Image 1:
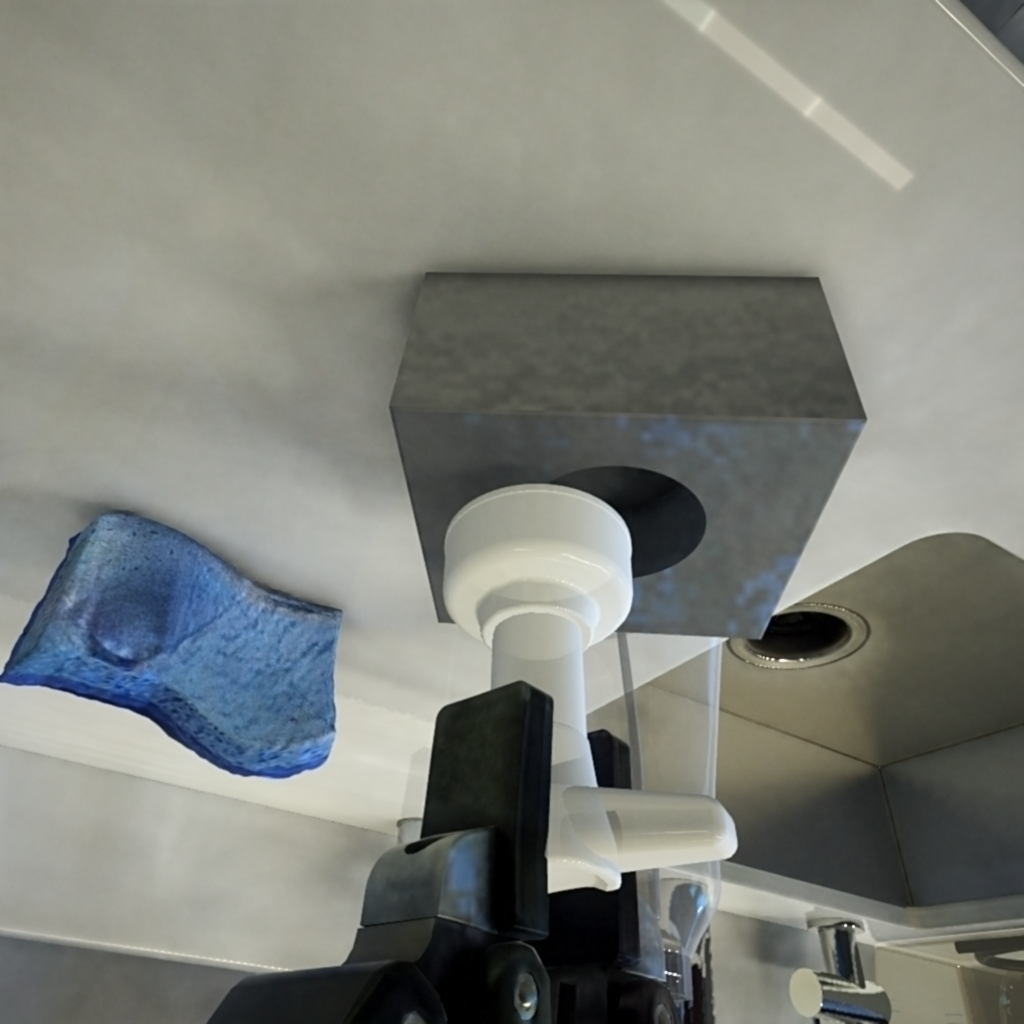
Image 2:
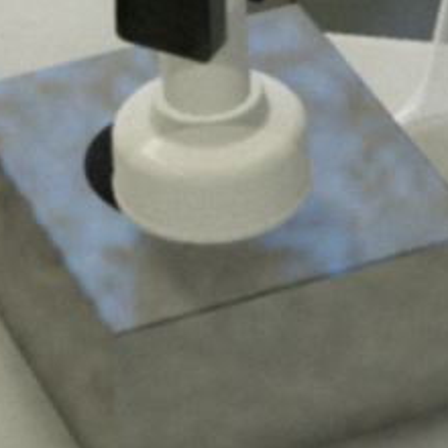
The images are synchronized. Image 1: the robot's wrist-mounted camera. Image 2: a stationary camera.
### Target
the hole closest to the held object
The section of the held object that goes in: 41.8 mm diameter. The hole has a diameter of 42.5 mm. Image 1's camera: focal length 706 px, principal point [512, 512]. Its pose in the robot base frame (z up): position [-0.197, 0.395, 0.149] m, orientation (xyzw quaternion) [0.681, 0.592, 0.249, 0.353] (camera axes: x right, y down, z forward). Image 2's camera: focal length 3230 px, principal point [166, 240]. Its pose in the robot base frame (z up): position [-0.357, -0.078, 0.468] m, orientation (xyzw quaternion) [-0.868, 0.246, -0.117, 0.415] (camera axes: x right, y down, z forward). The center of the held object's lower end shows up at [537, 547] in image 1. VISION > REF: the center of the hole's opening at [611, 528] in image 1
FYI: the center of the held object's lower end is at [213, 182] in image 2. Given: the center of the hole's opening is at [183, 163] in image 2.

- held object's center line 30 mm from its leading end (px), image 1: [536, 665]
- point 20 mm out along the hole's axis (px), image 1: [612, 602]
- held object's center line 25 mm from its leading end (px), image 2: [206, 84]
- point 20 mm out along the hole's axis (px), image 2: [183, 87]
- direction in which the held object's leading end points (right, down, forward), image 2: [0.07, 0.79, 0.61]
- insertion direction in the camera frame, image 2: [0.00, 0.78, 0.63]
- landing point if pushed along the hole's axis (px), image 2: [213, 208]
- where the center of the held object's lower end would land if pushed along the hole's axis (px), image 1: [539, 523]
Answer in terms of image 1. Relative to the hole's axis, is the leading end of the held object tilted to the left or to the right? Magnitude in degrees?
left, 3°
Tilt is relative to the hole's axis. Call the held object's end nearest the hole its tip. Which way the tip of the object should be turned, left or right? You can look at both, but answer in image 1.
It should be turned to the right.
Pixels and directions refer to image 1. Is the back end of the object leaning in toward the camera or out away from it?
toward
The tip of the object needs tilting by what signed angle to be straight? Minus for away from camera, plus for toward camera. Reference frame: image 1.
+3°
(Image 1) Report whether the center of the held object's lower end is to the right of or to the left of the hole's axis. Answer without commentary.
left
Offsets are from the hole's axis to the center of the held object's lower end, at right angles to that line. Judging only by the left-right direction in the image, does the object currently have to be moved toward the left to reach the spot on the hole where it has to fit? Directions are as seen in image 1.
No
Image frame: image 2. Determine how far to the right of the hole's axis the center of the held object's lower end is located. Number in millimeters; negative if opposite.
6.4
